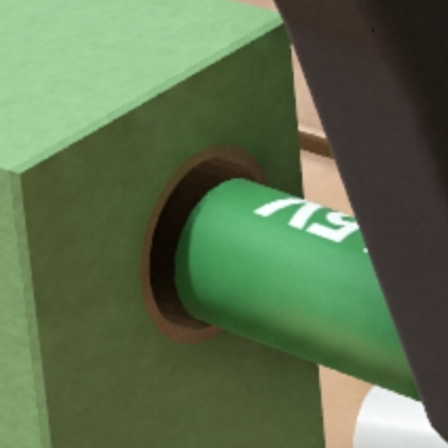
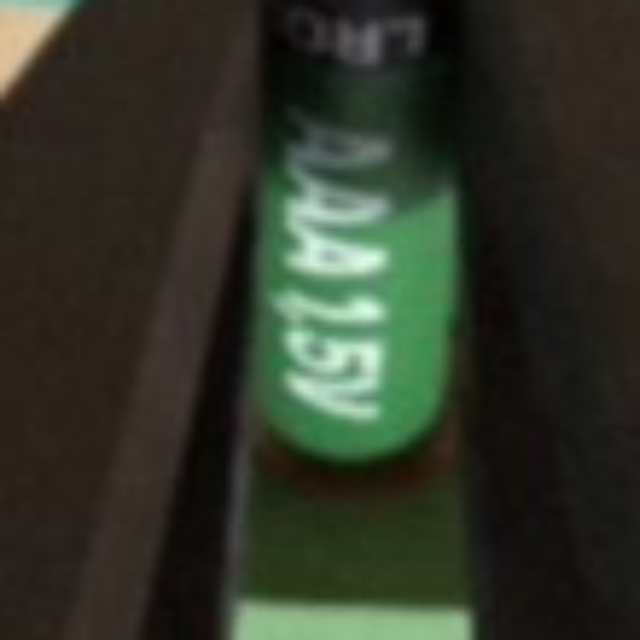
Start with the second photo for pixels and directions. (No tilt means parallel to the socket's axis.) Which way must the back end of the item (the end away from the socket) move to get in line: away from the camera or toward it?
Toward it
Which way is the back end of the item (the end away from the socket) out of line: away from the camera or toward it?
Away from the camera
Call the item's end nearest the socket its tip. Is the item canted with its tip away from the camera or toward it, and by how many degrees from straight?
Tip toward the camera, 4°
